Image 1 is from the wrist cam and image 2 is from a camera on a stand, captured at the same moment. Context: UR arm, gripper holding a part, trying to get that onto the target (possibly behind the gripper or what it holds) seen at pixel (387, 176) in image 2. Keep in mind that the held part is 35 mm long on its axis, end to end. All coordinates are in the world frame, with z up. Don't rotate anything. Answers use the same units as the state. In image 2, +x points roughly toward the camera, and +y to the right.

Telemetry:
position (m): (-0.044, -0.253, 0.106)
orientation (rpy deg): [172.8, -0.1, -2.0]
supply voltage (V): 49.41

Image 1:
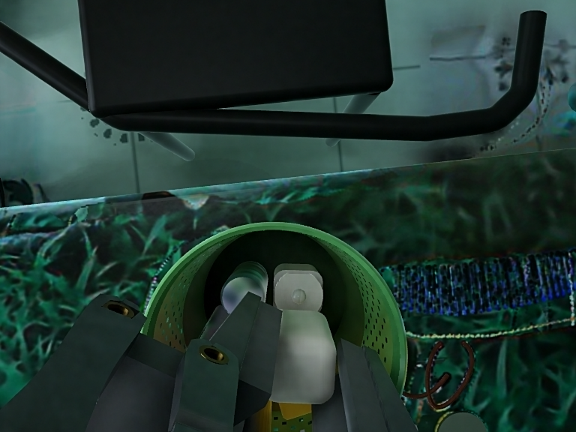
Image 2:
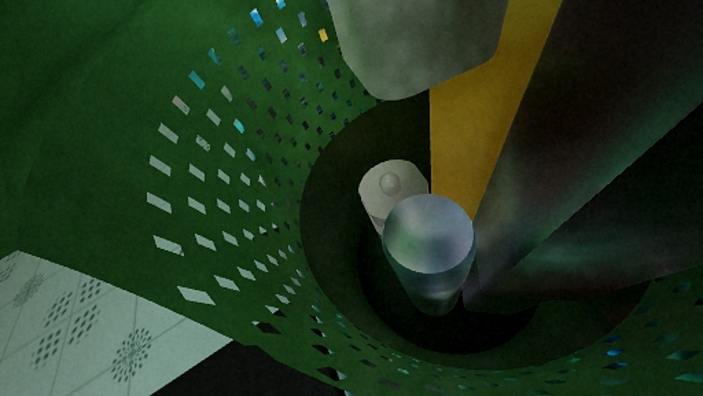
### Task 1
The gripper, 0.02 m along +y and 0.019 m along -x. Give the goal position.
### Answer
(-0.063, -0.233, 0.106)
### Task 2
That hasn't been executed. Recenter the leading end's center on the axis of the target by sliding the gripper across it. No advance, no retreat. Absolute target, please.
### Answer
(-0.043, -0.262, 0.106)
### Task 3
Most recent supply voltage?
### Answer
49.41 V
